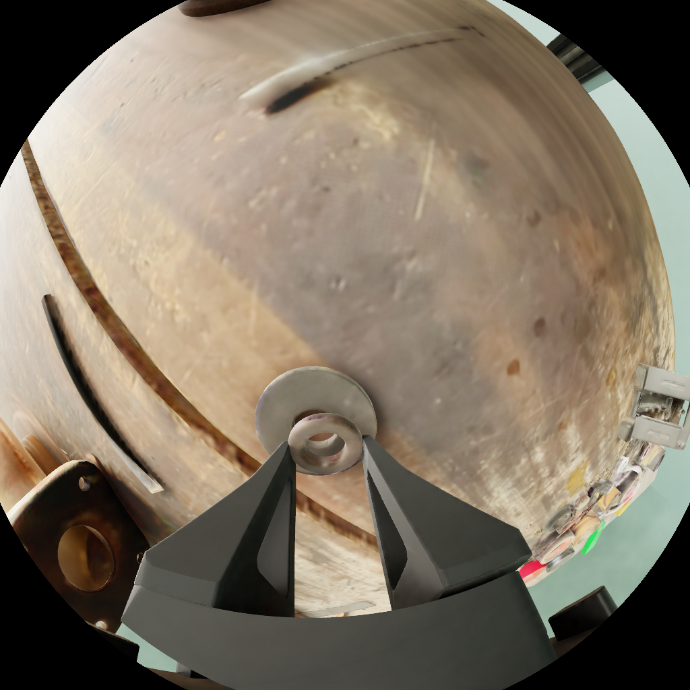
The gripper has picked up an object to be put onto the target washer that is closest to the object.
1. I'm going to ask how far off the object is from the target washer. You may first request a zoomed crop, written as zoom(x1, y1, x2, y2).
zoom(230, 270, 510, 550)
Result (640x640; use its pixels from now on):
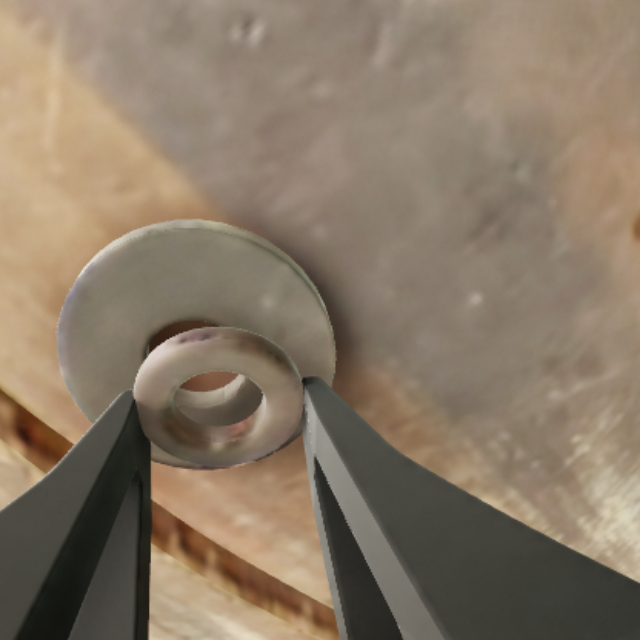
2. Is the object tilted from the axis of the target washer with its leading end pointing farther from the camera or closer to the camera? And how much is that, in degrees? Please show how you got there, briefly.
If it were straight, the object would be seen about 36° from end-on
It's seen about 43° from end-on
Its tail end leans 43 - 36 = 7° farther from the camera, so its leading end points closer to the camera
Answer: Closer, 7°
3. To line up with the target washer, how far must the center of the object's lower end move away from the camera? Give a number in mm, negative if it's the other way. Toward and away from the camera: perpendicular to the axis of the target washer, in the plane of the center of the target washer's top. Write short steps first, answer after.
Leading end at (218, 393), target washer at (194, 366)
Gap along the axis ≈ 7.6 mm
Pushed straight on, it lands at (219, 370)
Its miss has a component of 1.6 px farther from the camera
Scale that way ≈ 4.3 px/mm
Offset = 1.6 / 4.3 = 0.4 mm
Answer: -0.4
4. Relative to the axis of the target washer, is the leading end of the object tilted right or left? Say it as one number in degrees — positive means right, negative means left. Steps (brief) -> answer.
Leading end at (218, 393)
10 mm back along its center line: (220, 433)
If it were straight, that would be at (216, 428)
The difference has a component of 4.5 px right
At about 6.06 px/mm, that's 4.5 / 6.06 = 0.7 mm
Its tail end leans asin(0.7 / 10) = 4° that way, so its leading end points left
Answer: -4
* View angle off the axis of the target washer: 34°
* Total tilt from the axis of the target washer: 7°
